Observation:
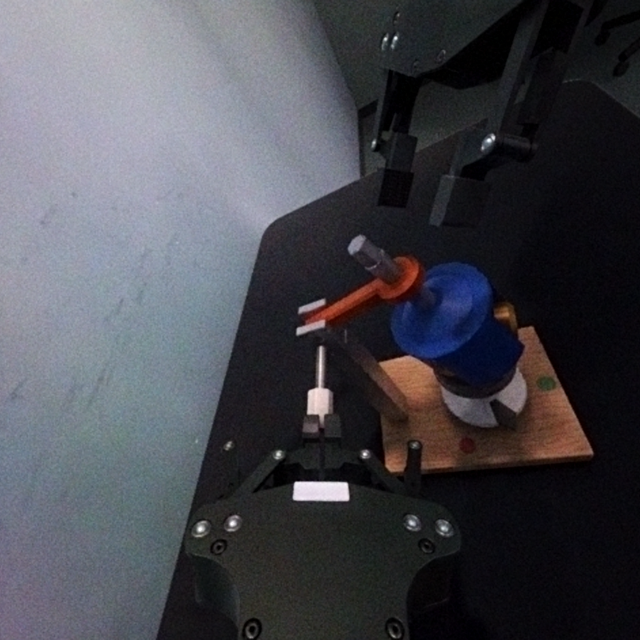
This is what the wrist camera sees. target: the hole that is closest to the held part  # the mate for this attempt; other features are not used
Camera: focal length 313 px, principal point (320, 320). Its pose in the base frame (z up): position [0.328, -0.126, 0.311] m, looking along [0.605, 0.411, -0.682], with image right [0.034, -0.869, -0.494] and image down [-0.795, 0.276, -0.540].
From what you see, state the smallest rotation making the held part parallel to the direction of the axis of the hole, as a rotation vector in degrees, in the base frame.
[0, 7, 4]
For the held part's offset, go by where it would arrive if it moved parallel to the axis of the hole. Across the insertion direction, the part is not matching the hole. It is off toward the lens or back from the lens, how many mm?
Back from the lens, 4.1 mm.
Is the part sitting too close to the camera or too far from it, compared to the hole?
Too far
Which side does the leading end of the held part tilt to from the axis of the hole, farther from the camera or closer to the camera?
Closer
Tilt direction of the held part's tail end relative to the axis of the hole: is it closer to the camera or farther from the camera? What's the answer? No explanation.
Farther
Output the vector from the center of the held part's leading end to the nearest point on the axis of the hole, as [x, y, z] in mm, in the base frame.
[0.0, 0.0, 4.7]
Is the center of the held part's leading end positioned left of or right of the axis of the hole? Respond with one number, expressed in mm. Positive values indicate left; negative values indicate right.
-2.4
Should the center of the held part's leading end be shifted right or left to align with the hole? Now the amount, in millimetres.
2.4 mm left
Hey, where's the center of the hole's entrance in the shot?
(318, 339)
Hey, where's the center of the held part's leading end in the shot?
(321, 347)
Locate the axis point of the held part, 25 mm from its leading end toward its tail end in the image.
(320, 386)
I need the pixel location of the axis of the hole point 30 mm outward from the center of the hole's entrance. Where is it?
(316, 384)
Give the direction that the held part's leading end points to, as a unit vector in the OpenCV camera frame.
[0.03, -0.87, 0.49]
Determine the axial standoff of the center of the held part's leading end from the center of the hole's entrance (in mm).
2.8
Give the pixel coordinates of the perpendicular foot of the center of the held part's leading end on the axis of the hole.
(318, 343)
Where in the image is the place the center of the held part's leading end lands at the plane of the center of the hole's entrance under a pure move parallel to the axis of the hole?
(322, 343)
